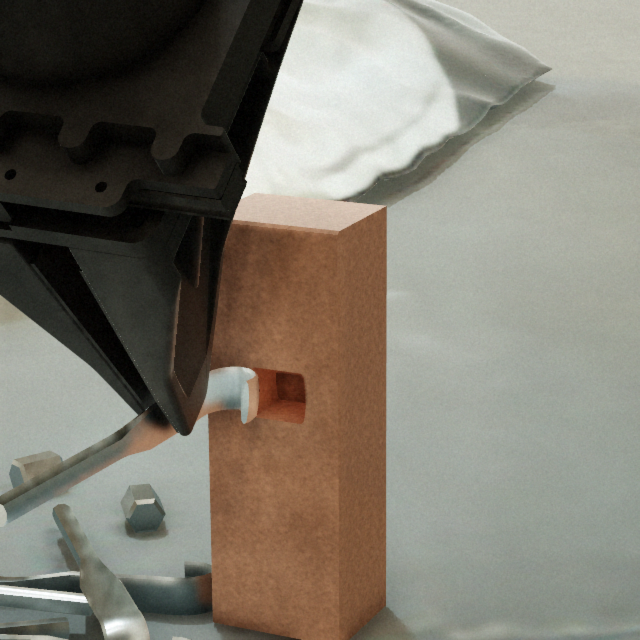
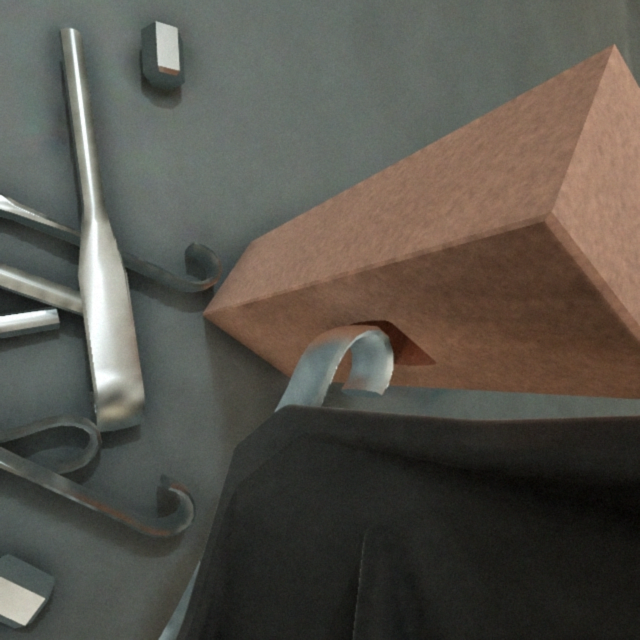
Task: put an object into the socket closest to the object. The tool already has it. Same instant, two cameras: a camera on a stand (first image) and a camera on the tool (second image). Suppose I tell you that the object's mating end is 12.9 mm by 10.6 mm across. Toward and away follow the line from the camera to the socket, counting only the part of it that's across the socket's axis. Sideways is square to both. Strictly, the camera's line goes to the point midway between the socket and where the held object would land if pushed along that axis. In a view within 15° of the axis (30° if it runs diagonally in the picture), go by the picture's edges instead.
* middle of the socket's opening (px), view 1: (277, 395)
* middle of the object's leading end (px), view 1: (246, 387)
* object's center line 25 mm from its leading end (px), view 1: (195, 416)
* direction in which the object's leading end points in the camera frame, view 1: [0.43, -0.23, 0.87]
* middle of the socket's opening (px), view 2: (391, 344)
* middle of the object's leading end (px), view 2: (365, 331)
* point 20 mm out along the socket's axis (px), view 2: (344, 441)
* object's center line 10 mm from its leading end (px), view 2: (341, 380)
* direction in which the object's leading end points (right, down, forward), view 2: [0.44, -0.81, 0.39]
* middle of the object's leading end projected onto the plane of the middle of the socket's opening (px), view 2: (370, 321)
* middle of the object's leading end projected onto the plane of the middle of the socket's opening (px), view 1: (250, 385)
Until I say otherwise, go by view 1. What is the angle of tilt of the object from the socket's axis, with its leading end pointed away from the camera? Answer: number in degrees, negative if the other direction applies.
1
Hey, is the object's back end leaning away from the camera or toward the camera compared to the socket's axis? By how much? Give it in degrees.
1 degree toward
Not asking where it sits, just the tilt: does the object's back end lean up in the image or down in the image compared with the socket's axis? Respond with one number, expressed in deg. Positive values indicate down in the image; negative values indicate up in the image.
-1
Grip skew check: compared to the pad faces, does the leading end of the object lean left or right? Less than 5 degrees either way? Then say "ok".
ok
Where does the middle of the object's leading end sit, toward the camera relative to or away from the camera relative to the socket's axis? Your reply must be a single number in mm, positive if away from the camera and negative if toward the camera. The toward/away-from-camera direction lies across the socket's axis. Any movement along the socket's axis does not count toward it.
5
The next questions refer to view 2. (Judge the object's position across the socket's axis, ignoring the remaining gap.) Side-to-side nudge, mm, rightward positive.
5 mm
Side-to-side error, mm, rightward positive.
-5 mm
